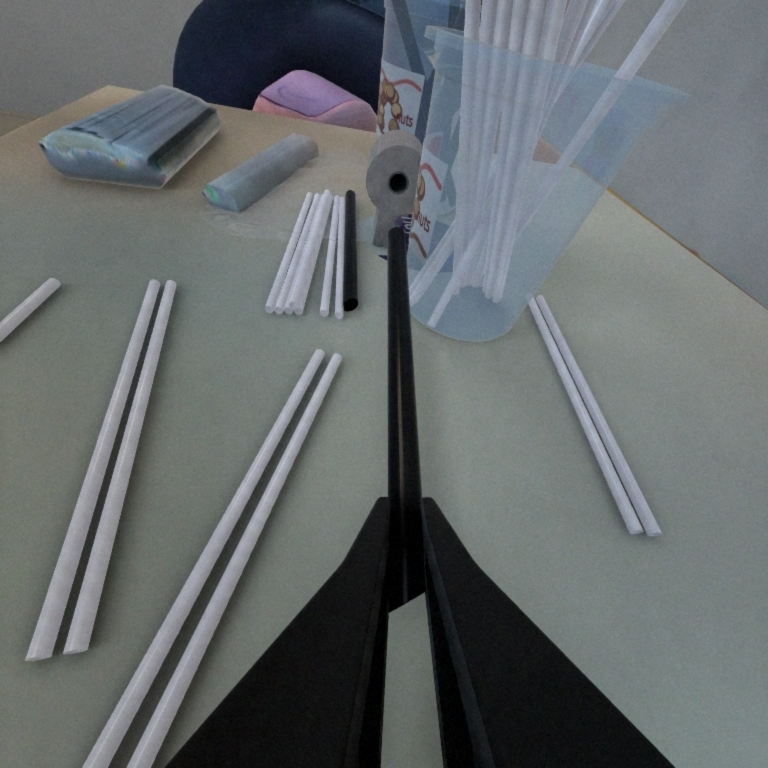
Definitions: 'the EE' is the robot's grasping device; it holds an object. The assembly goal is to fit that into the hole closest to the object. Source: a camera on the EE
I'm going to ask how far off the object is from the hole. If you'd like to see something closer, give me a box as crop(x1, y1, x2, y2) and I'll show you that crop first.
crop(310, 160, 450, 300)
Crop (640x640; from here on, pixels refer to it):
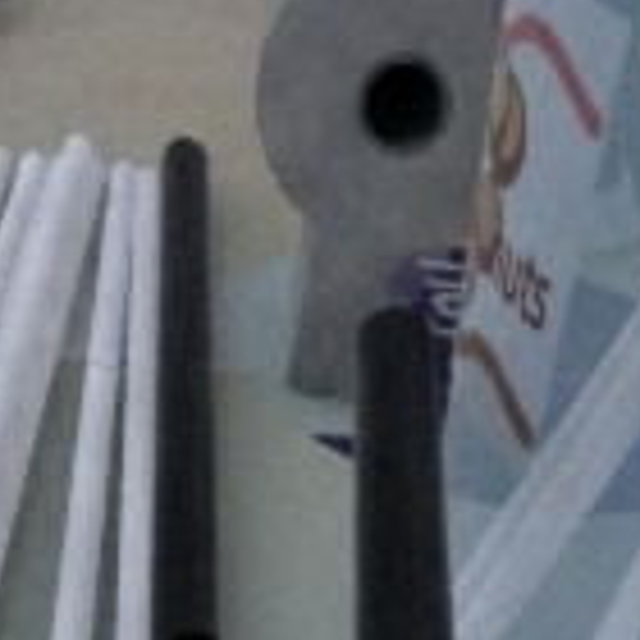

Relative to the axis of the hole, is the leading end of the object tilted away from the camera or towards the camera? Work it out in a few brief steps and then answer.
Leading end at [394, 346]
50 mm back along its center line: [401, 555]
If it were straight, that would be at [402, 540]
The difference has a component of 15.6 px away from the camera
At about 7.49 px/mm, that's 15.6 / 7.49 = 2.1 mm
Its rear end leans asin(2.1 / 50) = 2° that way, so its leading end points towards the camera
Answer: towards

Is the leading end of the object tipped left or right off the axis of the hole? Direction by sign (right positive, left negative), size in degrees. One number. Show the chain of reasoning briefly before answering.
Leading end at [394, 346]
50 mm back along its center line: [401, 555]
If it were straight, that would be at [402, 540]
The difference has a component of 1.8 px left
At about 8.43 px/mm, that's 1.8 / 8.43 = 0.2 mm
Its rear end leans asin(0.2 / 50) = 0° that way
Answer: 0

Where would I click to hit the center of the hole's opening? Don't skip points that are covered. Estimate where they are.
[403, 106]

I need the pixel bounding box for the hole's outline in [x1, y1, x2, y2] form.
[364, 62, 442, 148]

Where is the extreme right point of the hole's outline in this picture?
[443, 102]

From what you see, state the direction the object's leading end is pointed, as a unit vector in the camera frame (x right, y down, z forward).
[0.01, -0.77, 0.64]

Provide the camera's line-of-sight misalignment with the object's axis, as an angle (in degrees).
27

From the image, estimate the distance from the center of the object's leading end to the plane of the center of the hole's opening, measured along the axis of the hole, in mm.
93.3

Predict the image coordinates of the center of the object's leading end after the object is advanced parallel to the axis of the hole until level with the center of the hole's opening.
[384, 106]
